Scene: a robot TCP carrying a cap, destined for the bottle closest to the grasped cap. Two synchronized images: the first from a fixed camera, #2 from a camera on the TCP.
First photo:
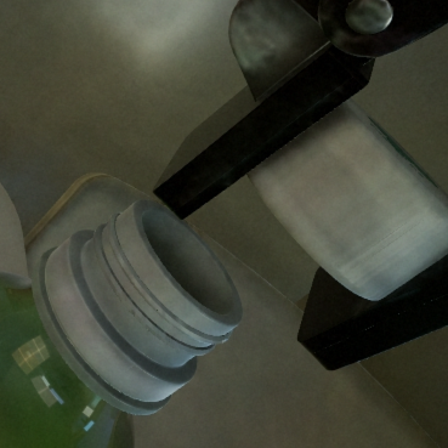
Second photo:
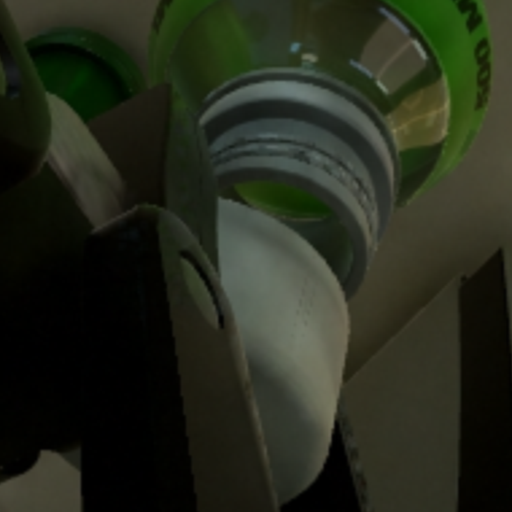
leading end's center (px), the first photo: (305, 222)
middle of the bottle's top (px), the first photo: (189, 258)
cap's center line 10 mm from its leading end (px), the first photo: (358, 181)
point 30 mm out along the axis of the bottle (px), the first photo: (337, 140)
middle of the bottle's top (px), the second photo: (269, 252)
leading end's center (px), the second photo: (209, 306)
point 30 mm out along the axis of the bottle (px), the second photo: (216, 435)
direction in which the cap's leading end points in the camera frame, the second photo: [0.21, -0.63, 0.75]
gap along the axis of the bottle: 17.8 mm
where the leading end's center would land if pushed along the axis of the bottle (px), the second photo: (242, 211)
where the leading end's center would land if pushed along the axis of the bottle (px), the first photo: (218, 287)
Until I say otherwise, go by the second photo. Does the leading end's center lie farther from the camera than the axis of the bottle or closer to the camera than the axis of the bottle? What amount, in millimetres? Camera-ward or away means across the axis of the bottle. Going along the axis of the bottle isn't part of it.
4.9 mm closer
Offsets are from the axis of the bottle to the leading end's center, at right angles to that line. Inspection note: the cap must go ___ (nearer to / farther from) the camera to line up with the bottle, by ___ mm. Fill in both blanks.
Farther from, 4.9 mm
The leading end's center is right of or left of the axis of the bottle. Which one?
left
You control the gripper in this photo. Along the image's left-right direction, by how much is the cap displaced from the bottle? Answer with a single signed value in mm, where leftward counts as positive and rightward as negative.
+4.7 mm
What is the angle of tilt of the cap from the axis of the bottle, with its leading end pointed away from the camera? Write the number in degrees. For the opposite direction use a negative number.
0
